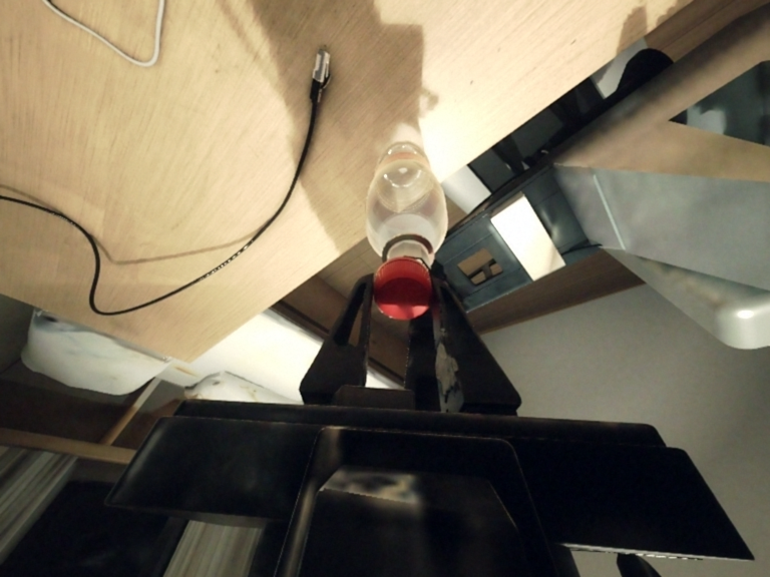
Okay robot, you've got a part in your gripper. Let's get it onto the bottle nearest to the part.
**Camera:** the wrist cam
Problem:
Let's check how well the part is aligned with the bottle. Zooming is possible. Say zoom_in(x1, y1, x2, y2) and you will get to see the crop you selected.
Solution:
zoom_in(350, 220, 460, 330)
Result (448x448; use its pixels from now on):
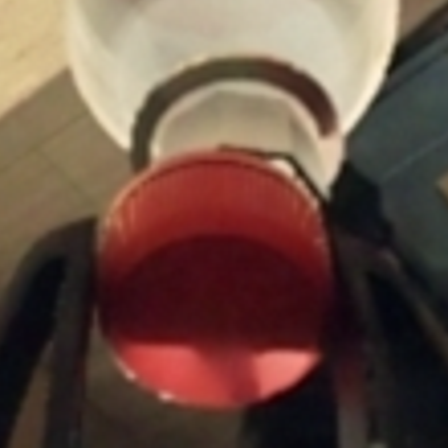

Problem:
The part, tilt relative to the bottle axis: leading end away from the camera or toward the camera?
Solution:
Away

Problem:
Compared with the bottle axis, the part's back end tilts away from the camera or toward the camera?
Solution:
Toward

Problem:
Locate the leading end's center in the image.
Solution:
(213, 250)

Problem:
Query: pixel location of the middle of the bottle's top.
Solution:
(238, 216)

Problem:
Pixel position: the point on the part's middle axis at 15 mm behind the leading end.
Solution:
(214, 314)

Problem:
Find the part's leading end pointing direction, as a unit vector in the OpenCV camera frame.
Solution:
[0.05, -0.56, 0.83]

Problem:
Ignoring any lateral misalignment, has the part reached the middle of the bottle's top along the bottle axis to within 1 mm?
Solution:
No

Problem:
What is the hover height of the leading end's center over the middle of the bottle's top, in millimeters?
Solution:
6.6 mm

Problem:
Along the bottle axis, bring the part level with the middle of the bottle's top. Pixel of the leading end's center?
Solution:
(212, 219)

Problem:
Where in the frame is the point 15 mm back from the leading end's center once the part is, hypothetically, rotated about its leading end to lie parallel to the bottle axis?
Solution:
(214, 330)
